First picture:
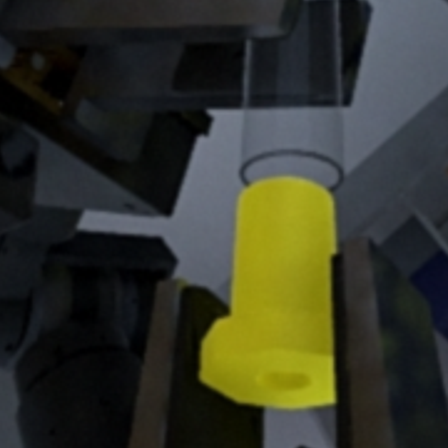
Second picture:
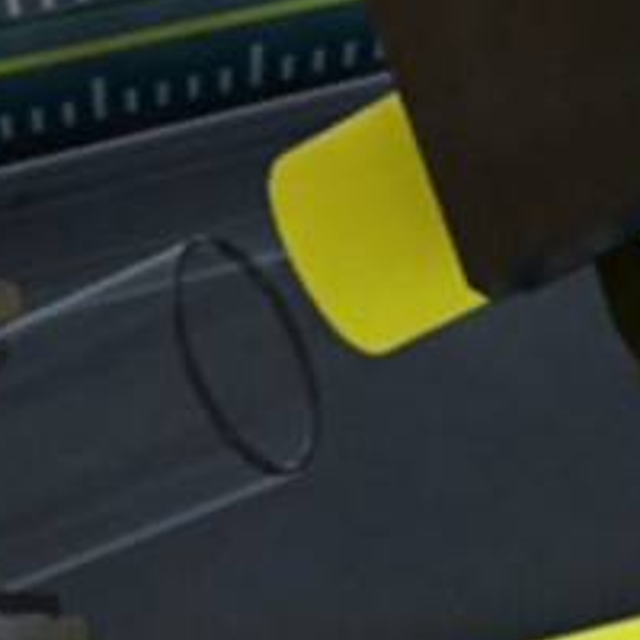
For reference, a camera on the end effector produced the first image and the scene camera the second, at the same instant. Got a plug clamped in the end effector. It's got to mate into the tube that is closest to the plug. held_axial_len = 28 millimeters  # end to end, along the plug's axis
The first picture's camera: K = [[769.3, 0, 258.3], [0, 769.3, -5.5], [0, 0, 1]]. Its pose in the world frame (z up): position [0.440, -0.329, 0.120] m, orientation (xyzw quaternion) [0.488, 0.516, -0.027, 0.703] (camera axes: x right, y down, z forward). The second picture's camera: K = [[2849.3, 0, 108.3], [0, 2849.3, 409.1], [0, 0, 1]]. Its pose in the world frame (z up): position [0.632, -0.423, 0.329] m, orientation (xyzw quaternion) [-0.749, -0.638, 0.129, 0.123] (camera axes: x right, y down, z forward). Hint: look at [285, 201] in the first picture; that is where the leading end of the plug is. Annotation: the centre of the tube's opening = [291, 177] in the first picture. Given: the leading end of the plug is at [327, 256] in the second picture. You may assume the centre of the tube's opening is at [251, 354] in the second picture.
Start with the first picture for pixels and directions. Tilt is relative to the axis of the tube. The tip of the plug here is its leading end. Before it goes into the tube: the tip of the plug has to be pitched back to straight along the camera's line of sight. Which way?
Toward the lens
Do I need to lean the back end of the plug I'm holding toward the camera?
No.
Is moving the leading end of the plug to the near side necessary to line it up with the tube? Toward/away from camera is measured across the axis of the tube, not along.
no
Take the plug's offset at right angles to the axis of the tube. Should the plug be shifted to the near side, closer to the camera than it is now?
No
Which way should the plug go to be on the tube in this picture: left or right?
right
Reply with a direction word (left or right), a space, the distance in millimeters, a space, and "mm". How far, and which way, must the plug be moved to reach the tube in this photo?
right 1.0 mm
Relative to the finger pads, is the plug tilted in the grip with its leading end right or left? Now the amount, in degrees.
0 degrees
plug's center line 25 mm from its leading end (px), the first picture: [284, 356]
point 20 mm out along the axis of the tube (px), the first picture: [290, 291]
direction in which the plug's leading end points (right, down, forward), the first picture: [0.03, -0.71, 0.70]
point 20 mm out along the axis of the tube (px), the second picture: [489, 250]
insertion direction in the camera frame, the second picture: [-0.80, 0.35, 0.48]
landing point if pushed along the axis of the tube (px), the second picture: [248, 292]
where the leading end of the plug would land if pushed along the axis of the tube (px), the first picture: [286, 163]
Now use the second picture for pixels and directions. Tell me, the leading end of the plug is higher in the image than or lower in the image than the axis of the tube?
higher
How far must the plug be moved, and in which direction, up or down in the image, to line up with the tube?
4.3 mm down
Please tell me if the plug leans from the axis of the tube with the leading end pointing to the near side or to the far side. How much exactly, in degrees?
near side, 5 degrees
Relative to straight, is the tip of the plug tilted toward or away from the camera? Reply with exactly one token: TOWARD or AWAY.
TOWARD
